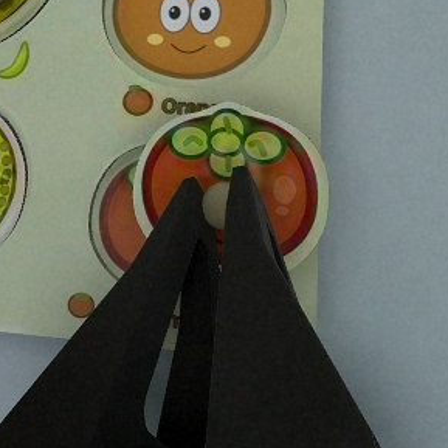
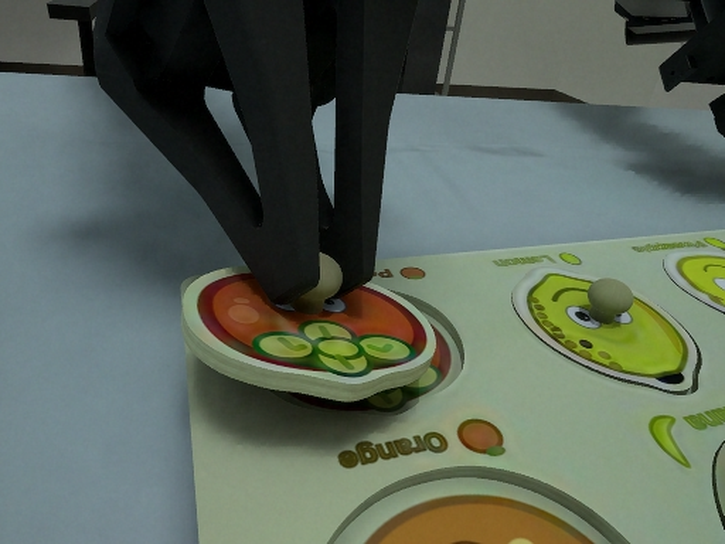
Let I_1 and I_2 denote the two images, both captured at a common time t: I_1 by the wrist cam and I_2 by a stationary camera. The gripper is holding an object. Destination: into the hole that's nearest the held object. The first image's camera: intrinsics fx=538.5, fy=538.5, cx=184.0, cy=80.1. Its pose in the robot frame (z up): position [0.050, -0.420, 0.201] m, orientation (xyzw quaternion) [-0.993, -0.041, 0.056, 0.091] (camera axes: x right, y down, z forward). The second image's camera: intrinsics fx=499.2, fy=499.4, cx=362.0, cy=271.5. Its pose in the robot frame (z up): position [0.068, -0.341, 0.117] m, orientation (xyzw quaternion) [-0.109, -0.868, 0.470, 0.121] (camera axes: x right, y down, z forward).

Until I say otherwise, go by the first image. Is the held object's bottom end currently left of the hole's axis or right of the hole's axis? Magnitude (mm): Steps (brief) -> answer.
Leading end at (228, 189), hole at (178, 219)
Gap along the axis ≈ 13.9 mm
Pushed straight in, it lands at (229, 189)
Its miss has a component of 51.3 px right
Scale that way ≈ 3.33 px/mm
Offset = 51.3 / 3.33 = 15.4 mm
So: 15.4 mm right
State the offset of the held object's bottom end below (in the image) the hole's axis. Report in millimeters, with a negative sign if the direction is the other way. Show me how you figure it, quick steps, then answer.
Leading end at (228, 189), hole at (178, 219)
Gap along the axis ≈ 13.9 mm
Pushed straight in, it lands at (229, 189)
Its miss has a component of 30.1 px up in the image
Scale that way ≈ 3.42 px/mm
Offset = 30.1 / 3.42 = 8.8 mm
So: -8.8
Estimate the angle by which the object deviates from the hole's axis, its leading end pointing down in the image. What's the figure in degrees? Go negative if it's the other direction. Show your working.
Leading end at (228, 189)
10 mm back along its center line: (219, 194)
If it were straight, that would be at (227, 190)
The difference has a component of 4.2 px down in the image
At about 3.98 px/mm, that's 4.2 / 3.98 = 1.1 mm
Its tail end leans asin(1.1 / 10) = 6° that way, so its leading end points up in the image
So: -6
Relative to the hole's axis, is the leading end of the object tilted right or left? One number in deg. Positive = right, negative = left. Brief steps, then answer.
Leading end at (228, 189)
10 mm back along its center line: (219, 194)
If it were straight, that would be at (227, 190)
The difference has a component of 7.6 px left
At about 3.91 px/mm, that's 7.6 / 3.91 = 1.9 mm
Its tail end leans asin(1.9 / 10) = 11° that way, so its leading end points right
So: 11
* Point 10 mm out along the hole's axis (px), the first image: (174, 221)
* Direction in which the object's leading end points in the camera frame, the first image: [0.30, 0.07, 0.95]
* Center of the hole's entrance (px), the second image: (357, 339)
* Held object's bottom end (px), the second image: (313, 328)
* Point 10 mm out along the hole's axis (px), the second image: (362, 307)
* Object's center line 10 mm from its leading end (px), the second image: (323, 286)
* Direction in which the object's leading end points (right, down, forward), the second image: [-0.24, 0.90, 0.36]
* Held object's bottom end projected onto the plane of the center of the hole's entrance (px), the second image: (310, 376)
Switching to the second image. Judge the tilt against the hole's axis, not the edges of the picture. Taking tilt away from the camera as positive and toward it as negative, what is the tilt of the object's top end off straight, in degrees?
+10°
